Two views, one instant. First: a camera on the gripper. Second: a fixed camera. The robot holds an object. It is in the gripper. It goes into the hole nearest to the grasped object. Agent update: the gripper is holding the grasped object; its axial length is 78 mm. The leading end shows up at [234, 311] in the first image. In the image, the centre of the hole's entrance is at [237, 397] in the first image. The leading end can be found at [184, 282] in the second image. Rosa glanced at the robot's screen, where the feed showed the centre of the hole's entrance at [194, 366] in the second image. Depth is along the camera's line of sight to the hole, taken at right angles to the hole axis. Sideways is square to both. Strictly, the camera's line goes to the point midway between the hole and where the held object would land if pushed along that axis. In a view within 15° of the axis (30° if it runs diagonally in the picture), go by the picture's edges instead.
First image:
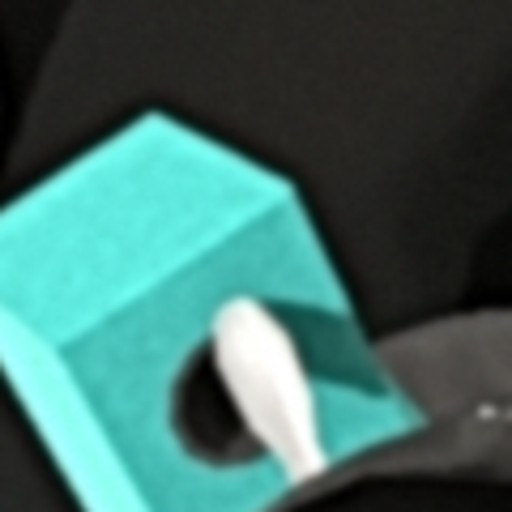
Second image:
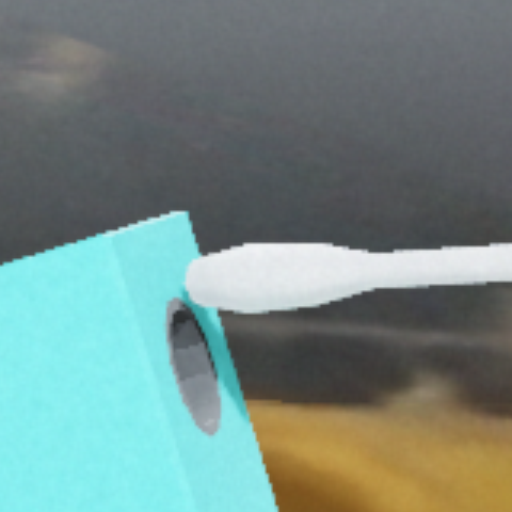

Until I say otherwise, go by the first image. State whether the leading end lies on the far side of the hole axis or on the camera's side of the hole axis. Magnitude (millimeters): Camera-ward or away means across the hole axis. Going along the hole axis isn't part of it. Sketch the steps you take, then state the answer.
The first image: leading end at [234, 311], hole at [237, 397]
The second image: leading end at [184, 282], hole at [194, 366]
Let g be the gap along the axis, d the offset away from the first image's camera, and s the offset downward in the first image
s ≈ -4.8 mm
In the first image it looks -3.6 mm out along the axis: 0.53 g + 0.85 d + 0.02 s = -3.6
In the second image it looks 1.0 mm out along the axis: 0.96 g + 0.14 d - 0.26 s = 1.0
Solving: g = 0.4 mm, d = -4.4 mm
Answer: camera's side, 4.4 mm
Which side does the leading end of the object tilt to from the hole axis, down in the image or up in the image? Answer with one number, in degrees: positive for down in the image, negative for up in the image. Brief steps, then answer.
Leading end at [234, 311]
10 mm back along its center line: [273, 395]
If it were straight, that would be at [300, 354]
The difference has a component of 49.3 px down in the image
At about 15.42 px/mm, that's 49.3 / 15.42 = 3.2 mm
Its rear end leans asin(3.2 / 10) = 19° that way, so its leading end points up in the image
Answer: -19
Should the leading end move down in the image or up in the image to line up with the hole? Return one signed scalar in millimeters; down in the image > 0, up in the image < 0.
4.8
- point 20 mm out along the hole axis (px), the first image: [373, 497]
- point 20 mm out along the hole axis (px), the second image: [455, 294]
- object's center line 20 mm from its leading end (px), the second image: [432, 266]
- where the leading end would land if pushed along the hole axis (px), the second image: [179, 284]
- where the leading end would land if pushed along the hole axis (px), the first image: [231, 309]
